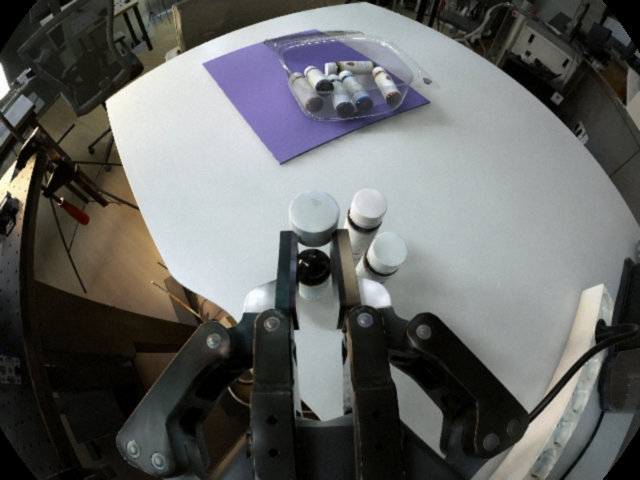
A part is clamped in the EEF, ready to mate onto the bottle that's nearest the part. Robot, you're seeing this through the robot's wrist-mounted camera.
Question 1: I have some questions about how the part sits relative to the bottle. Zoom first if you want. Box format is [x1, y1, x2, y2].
[260, 200, 370, 310]
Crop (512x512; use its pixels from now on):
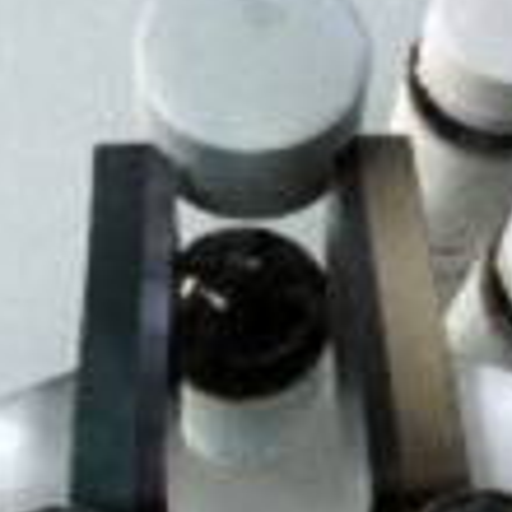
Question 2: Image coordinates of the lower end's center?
[250, 122]
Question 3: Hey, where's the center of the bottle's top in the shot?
[243, 289]
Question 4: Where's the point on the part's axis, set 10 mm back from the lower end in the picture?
[251, 68]
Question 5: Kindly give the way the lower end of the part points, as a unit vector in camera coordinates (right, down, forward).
[-0.03, 0.44, 0.90]
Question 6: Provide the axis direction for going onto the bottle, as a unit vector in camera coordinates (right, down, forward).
[-0.03, 0.38, 0.92]
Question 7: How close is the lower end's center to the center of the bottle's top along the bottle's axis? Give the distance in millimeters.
31.5 mm
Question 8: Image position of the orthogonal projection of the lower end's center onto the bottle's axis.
[243, 189]
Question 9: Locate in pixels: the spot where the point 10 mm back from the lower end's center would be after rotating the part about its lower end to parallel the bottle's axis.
[251, 73]
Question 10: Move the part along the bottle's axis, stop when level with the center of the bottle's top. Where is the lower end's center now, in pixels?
[249, 234]
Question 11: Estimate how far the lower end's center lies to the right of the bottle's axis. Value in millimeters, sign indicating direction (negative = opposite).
0.6
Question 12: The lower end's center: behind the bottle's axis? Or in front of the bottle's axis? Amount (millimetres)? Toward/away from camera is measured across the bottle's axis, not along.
7.1 mm behind
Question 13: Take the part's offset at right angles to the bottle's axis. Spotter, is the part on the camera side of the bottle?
No
